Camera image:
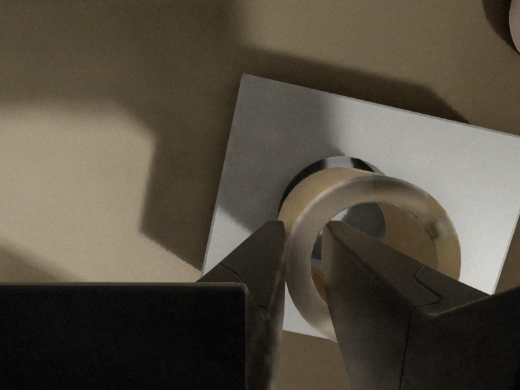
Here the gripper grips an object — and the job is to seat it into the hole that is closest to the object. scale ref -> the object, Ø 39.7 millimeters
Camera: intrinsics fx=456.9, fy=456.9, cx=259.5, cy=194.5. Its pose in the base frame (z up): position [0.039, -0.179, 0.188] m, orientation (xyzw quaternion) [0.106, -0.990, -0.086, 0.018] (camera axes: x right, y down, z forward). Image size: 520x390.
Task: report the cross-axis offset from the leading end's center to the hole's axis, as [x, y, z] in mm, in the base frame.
[-1.4, -1.8, 0.0]
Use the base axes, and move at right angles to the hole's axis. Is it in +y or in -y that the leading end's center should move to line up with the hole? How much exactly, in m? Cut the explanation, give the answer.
-y, 0.002 m
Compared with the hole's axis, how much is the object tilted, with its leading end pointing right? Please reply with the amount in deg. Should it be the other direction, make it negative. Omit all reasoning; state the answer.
+1
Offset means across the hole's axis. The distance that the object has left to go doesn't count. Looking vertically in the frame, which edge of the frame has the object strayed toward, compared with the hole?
The bottom edge
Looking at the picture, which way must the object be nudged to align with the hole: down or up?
Up
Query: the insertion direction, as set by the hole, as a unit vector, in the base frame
[0.00, 0.00, -1.00]
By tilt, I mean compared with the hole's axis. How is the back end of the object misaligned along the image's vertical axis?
Tilted up
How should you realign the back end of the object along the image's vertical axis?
Tilt it down
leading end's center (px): [340, 230]
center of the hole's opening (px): [339, 217]
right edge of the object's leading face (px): [404, 230]
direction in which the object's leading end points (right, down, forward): [-0.01, -0.11, 0.99]
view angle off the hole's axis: 17°
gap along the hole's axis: 0.011 m
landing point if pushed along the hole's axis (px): [334, 222]
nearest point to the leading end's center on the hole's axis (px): [346, 226]
